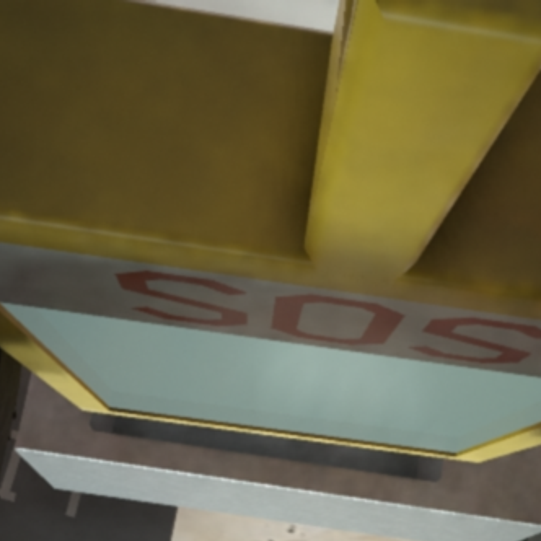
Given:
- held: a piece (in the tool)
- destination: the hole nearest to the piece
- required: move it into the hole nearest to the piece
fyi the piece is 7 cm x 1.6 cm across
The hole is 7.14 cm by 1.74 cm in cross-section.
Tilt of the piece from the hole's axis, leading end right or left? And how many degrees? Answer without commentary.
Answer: right, 1 deg
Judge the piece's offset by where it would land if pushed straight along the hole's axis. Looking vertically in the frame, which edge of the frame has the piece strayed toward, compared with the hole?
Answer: The bottom edge
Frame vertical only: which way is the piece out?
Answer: Toward the bottom
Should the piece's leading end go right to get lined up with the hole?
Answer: no
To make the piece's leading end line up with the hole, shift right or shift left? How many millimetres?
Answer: left, 1.5 mm
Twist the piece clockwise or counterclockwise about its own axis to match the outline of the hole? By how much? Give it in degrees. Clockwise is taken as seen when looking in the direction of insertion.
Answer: clockwise, 1 deg
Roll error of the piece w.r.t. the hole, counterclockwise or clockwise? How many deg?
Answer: counterclockwise, 1 deg
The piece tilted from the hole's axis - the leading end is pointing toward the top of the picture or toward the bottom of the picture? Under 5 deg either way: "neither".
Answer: up
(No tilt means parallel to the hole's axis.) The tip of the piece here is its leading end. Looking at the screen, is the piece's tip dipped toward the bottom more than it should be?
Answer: No
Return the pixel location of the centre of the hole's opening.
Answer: (273, 415)
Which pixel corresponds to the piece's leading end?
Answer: (289, 391)
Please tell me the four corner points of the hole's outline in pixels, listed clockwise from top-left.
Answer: (105, 346), (449, 400), (440, 482), (88, 430)
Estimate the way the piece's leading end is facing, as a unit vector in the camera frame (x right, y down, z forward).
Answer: [-0.11, 0.16, 0.98]
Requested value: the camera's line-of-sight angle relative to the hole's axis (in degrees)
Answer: 13 deg
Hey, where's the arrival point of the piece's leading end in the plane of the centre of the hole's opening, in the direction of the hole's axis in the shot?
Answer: (280, 430)
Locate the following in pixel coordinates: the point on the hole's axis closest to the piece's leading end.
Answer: (281, 373)
